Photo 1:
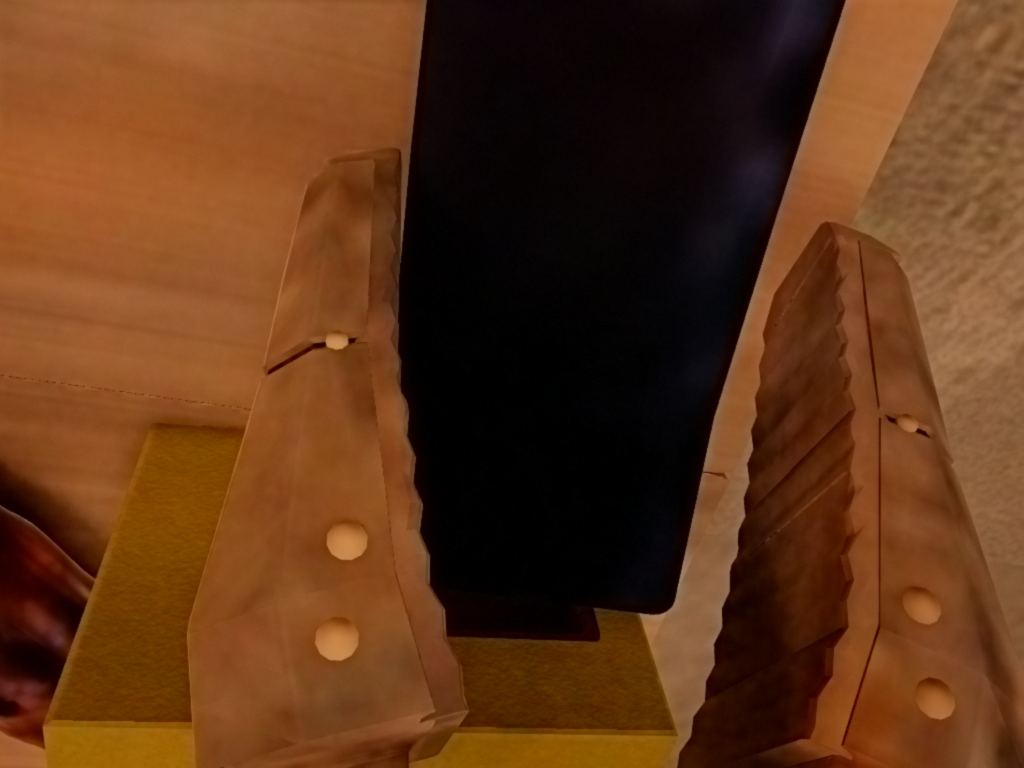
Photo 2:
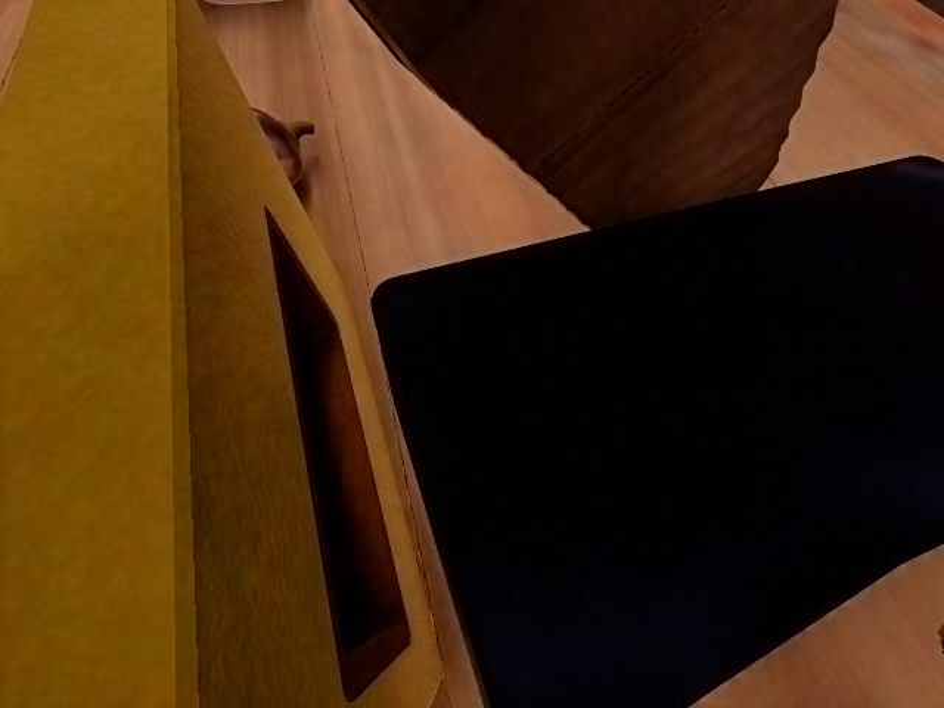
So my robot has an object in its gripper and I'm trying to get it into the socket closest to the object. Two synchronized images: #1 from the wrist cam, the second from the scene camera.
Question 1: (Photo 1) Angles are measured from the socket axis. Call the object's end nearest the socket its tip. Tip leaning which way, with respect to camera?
Toward the camera.
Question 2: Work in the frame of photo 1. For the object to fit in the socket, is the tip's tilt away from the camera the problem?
No
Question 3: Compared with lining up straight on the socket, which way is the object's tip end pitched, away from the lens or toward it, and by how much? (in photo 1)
Toward the lens, 6.7°
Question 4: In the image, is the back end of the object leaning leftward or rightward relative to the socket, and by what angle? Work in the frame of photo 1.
Leftward, 2.1°
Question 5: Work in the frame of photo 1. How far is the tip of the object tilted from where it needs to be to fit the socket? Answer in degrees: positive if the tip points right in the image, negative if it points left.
+2.1°
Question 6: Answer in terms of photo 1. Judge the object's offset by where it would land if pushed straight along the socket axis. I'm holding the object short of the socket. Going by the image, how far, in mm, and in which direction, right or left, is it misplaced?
18.3 mm, right
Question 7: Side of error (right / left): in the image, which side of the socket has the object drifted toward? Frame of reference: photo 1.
Right
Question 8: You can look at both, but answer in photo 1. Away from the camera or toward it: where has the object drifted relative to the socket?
Toward it
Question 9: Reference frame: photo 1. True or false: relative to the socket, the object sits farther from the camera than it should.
False
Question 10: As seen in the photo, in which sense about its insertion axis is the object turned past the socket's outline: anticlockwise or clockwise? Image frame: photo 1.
clockwise
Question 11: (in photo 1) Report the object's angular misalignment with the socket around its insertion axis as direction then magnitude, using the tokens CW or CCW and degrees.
CW 7.7
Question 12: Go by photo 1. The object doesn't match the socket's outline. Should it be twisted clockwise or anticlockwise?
anticlockwise
